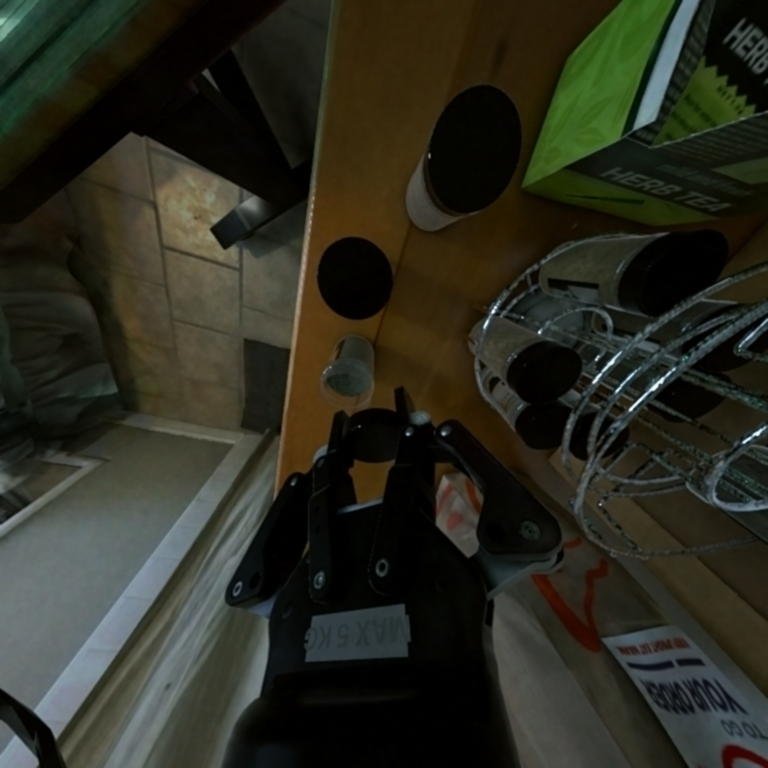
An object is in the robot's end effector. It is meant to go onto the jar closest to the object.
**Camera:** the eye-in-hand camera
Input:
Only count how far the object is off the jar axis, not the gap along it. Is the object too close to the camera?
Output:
No.

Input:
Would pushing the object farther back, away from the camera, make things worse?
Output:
Yes

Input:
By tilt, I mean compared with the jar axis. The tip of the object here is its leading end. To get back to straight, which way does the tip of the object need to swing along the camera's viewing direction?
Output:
Away from the camera

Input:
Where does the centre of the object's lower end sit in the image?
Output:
(376, 429)

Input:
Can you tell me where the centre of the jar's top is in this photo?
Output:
(347, 387)

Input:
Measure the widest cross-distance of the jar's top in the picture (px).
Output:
54

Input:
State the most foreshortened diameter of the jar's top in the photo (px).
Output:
46

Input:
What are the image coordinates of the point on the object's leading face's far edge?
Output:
(372, 448)

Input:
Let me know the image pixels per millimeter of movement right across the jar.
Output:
1.2

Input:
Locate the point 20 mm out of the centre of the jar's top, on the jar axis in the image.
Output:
(344, 400)

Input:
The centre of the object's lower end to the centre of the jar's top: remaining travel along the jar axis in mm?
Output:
40 mm

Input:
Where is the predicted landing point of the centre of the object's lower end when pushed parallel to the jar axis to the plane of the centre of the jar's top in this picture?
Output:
(375, 398)

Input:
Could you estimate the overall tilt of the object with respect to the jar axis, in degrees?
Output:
12
